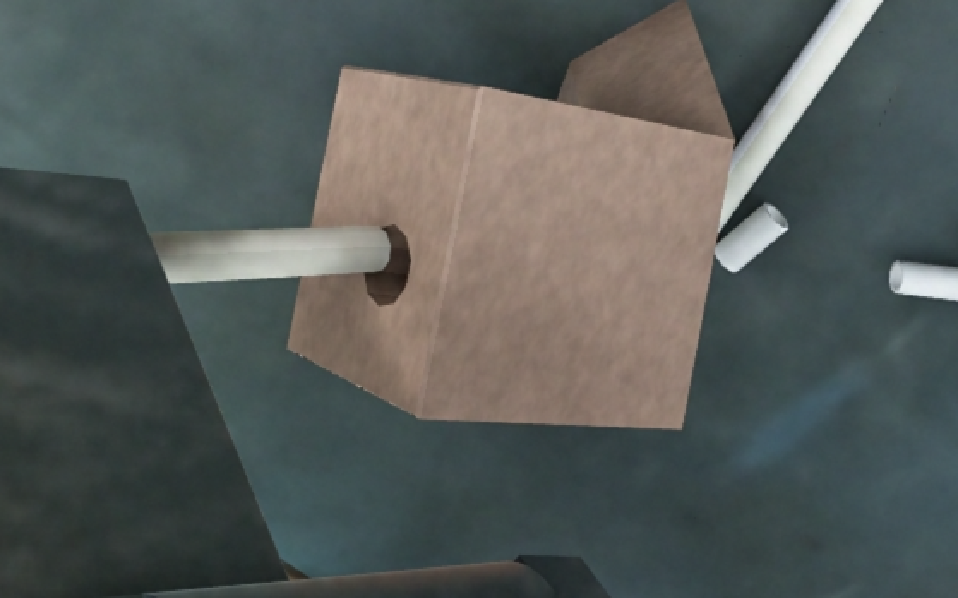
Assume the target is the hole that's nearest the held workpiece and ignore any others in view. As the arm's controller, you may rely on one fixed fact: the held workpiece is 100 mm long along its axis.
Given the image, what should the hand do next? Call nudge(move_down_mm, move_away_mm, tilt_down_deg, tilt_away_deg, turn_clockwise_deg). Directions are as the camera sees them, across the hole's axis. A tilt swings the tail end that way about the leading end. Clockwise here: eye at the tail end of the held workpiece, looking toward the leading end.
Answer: nudge(1.7, -1.7, -7, 7, 0)
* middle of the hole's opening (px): (386, 265)
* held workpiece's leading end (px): (375, 248)
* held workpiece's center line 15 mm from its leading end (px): (269, 253)
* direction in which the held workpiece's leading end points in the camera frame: [0.74, 0.06, 0.67]
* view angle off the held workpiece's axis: 50 degrees
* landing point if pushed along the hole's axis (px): (380, 249)
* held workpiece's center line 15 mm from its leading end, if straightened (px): (262, 235)
